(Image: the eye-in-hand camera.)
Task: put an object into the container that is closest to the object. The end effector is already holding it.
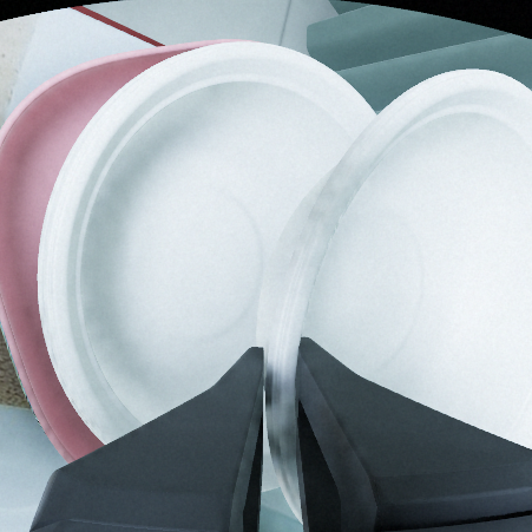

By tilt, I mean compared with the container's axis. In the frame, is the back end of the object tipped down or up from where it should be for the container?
down

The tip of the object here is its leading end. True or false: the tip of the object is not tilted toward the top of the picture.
False

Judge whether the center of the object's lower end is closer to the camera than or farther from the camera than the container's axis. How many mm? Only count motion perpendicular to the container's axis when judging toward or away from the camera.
28.2 mm farther
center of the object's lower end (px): (363, 297)
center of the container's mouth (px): (276, 275)
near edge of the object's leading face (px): (265, 285)
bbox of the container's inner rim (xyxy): [68, 58, 414, 480]
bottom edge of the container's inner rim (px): (248, 482)
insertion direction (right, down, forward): [-0.68, 0.09, 0.73]
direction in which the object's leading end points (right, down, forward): [-0.67, -0.03, 0.74]
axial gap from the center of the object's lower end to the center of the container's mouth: 9.0 mm
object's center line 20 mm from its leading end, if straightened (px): (413, 303)
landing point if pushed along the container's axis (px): (342, 294)
